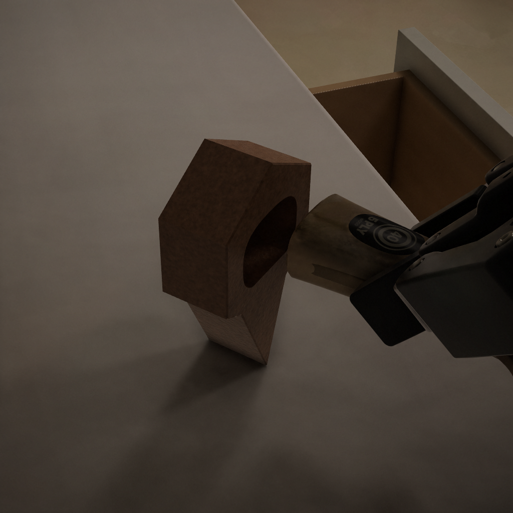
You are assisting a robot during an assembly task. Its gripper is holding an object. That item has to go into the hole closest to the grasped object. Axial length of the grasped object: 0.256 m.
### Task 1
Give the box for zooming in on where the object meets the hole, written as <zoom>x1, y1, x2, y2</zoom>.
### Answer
<zoom>220, 110, 440, 330</zoom>
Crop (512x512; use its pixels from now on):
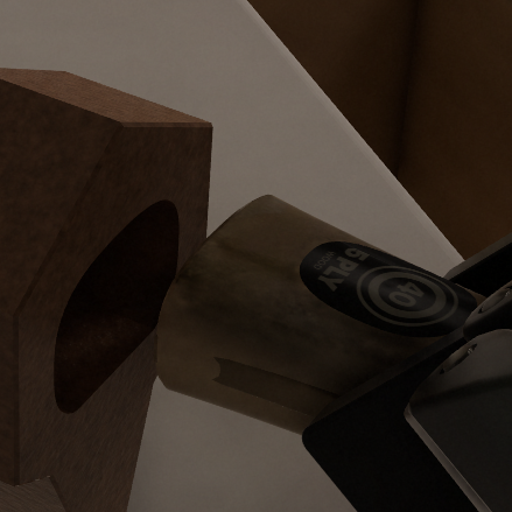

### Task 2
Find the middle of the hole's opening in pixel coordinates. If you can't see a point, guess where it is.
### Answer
[118, 301]

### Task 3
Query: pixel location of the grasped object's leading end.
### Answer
[212, 284]

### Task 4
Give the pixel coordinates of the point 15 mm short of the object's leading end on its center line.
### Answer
[297, 321]

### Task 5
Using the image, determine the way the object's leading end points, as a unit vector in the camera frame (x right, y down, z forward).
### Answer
[-0.81, -0.37, 0.44]

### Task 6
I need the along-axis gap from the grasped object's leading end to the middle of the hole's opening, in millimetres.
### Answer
8.5 mm

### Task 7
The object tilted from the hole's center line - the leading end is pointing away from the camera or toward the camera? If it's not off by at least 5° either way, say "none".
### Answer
none

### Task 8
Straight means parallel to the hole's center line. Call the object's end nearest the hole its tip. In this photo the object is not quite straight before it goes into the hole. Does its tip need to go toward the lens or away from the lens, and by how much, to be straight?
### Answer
Toward the lens, 3°

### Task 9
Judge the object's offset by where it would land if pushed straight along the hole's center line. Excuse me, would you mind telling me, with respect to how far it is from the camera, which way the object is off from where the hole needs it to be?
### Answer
Too far from the camera

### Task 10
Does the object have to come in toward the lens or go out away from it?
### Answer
in

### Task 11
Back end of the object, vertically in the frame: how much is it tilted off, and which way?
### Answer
2°, down

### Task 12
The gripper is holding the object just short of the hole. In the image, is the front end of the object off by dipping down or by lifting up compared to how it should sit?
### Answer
up
